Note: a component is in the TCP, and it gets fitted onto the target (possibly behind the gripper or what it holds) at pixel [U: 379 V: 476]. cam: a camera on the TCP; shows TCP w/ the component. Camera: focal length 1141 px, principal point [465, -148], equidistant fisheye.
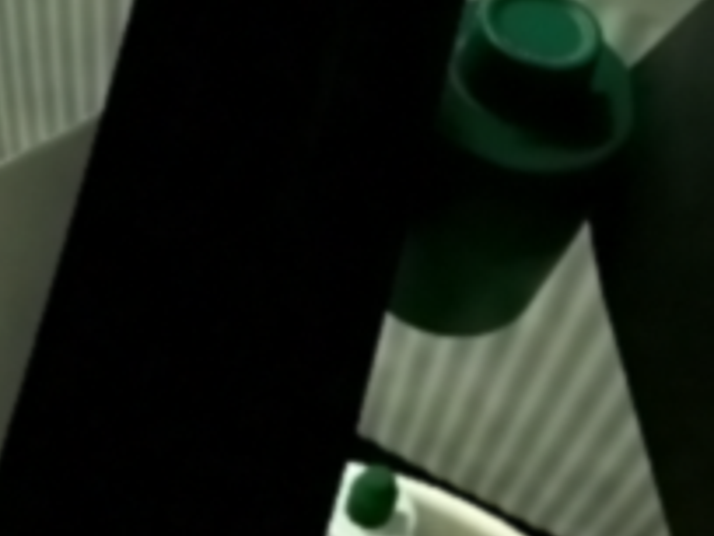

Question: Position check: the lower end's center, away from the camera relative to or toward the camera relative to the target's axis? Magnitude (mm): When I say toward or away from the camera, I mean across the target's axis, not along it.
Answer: Away, 6 mm
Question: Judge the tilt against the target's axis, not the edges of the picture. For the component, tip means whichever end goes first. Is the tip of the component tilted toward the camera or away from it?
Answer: away
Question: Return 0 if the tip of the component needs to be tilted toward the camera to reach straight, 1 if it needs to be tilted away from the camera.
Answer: 0
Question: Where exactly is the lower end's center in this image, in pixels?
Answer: [446, 261]
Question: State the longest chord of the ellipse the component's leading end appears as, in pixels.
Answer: 190 px
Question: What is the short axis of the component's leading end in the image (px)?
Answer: 147 px
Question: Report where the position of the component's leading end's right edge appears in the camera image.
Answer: [536, 294]
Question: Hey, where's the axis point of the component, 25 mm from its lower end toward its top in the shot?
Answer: [520, 66]
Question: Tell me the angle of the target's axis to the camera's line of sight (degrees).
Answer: 30°
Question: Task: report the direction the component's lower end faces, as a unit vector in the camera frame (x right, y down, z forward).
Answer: [-0.23, 0.82, 0.53]
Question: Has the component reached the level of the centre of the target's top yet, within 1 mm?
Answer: No
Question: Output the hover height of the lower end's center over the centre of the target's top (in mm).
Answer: 30 mm
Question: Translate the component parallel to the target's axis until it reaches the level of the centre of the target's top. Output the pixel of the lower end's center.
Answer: [384, 428]
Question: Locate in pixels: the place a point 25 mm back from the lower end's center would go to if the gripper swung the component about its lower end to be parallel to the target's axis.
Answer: [520, 55]
